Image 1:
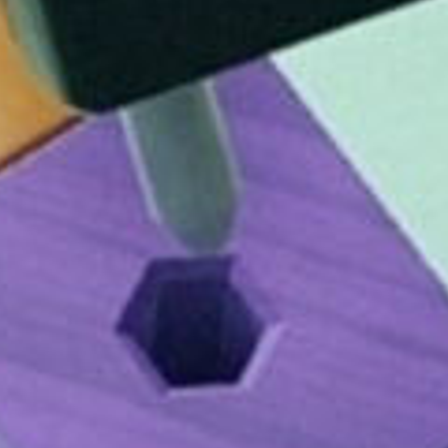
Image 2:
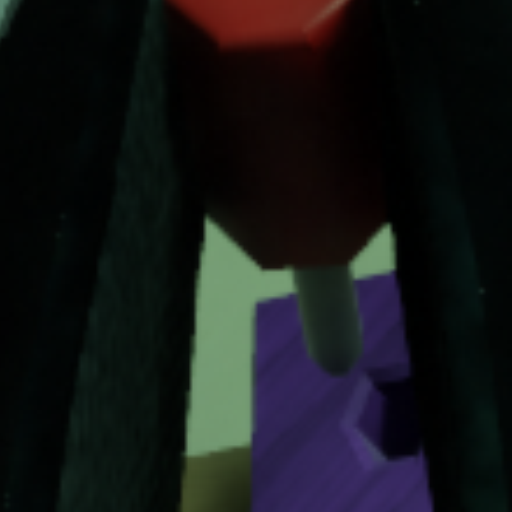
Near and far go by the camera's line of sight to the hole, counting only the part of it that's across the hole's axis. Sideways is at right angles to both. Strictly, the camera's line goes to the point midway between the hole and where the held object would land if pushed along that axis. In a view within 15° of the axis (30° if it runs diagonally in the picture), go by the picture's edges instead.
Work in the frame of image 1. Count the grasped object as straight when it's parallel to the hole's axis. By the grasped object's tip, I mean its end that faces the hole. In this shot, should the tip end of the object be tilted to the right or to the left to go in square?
It should be tilted to the left.
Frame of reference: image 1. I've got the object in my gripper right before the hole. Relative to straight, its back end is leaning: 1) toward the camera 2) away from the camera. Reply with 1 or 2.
2
